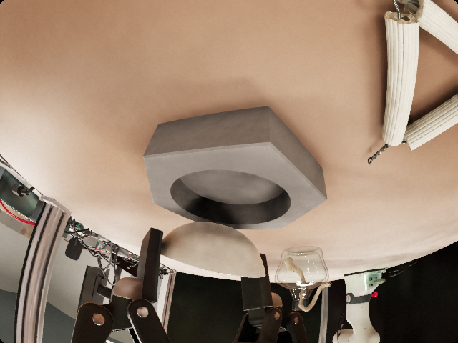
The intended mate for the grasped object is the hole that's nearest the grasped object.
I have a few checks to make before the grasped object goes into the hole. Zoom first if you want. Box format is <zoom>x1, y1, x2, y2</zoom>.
<zoom>90, 60, 350, 320</zoom>
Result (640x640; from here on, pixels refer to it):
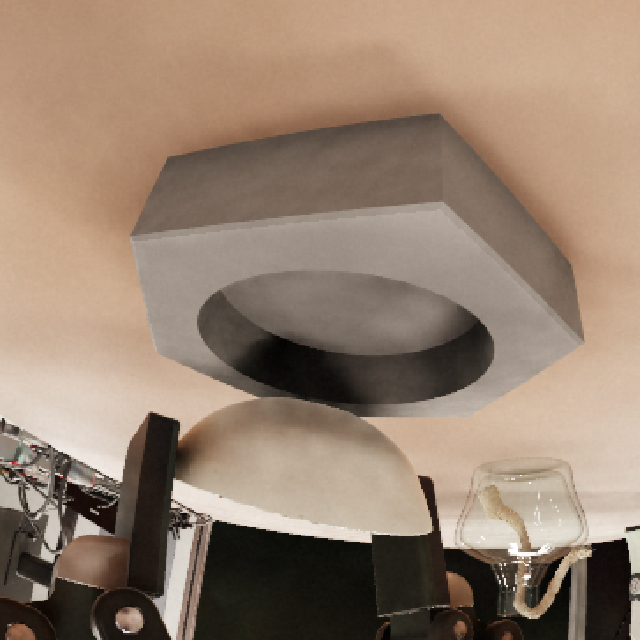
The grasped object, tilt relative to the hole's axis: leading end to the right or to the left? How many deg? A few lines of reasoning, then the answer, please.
Leading end at (316, 406)
20 mm back along its center line: (298, 484)
If it were straight, that would be at (305, 485)
The difference has a component of 7.4 px to the left
At about 4.23 px/mm, that's 7.4 / 4.23 = 1.7 mm
Its back end leans asin(1.7 / 20) = 5° that way, so its leading end points to the right
=> 5 degrees right
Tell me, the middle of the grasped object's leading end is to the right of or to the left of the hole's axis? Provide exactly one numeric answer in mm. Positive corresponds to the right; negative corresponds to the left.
-4.6
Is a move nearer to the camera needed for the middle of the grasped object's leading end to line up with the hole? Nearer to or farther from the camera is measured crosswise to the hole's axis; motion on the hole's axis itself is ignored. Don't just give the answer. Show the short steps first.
Leading end at (316, 406), hole at (343, 355)
Gap along the axis ≈ 5.6 mm
Pushed straight in, it lands at (319, 386)
Its miss has a component of 33.5 px further from the camera
Scale that way ≈ 1.61 px/mm
Offset = 33.5 / 1.61 = 20.8 mm
=> yes
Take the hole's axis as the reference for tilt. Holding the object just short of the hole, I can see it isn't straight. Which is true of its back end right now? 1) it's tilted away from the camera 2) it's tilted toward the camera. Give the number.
1
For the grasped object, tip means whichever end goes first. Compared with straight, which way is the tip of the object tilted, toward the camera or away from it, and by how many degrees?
Toward the camera, 11°
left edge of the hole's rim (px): (199, 333)
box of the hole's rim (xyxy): [197, 270, 494, 404]
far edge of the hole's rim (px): (334, 402)
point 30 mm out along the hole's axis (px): (325, 495)
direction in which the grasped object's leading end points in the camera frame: [0.21, -0.90, 0.39]
